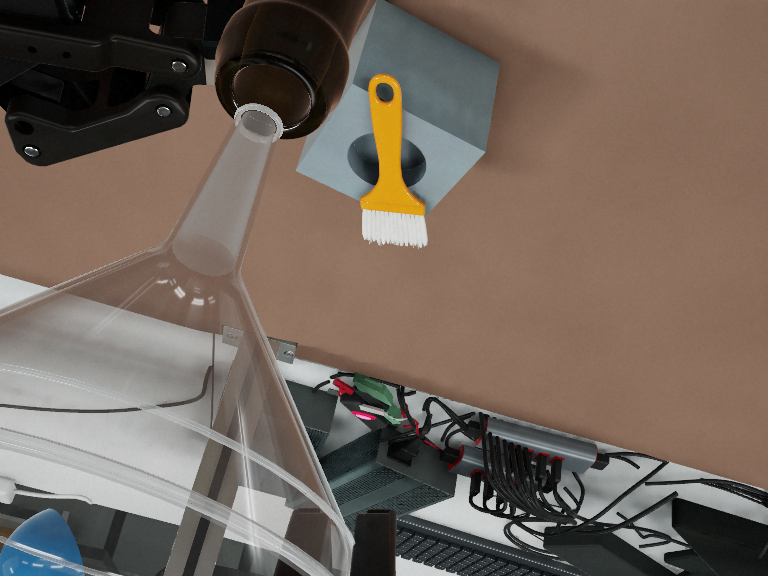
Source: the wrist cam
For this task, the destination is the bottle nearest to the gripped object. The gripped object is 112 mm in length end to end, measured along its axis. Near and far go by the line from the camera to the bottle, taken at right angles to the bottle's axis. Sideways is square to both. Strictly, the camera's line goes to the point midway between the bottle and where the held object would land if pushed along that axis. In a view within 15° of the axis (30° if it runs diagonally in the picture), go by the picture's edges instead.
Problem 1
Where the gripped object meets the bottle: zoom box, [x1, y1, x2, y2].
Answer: [140, 20, 390, 270]
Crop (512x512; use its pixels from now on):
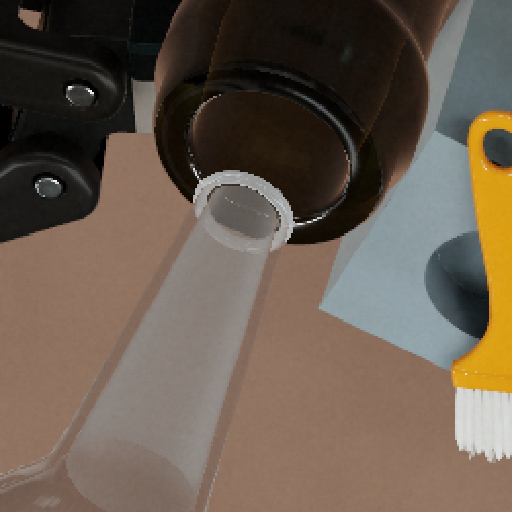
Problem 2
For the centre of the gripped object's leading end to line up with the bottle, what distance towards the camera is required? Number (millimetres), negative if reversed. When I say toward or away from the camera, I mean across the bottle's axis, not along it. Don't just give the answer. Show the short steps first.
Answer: Leading end at (245, 207), bottle at (267, 160)
Gap along the axis ≈ 5.5 mm
Pushed straight in, it lands at (257, 176)
Its miss has a component of 18.0 px further from the camera
Scale that way ≈ 5.82 px/mm
Offset = 18.0 / 5.82 = 3.1 mm
Answer: 3.1
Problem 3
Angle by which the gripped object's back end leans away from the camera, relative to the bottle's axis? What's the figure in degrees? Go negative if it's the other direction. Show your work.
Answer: If it were straight, the gripped object would be seen about 48° from end-on
It's seen about 47° from end-on
Its back end leans 48 - 47 = 1° nearer to the camera, so its leading end points further from the camera
Answer: -1
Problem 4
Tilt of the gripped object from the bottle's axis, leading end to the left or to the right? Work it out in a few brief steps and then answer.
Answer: Leading end at (245, 207)
30 mm back along its center line: (166, 392)
If it were straight, that would be at (173, 398)
The difference has a component of 8.3 px to the left
At about 9.33 px/mm, that's 8.3 / 9.33 = 0.9 mm
Its back end leans asin(0.9 / 30) = 2° that way, so its leading end points to the right
Answer: Right
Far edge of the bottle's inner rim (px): (247, 214)
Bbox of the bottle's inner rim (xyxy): [185, 94, 348, 222]
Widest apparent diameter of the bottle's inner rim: 172 px
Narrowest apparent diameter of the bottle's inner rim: 118 px
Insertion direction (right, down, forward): [0.18, -0.80, 0.57]
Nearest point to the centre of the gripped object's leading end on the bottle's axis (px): (255, 192)
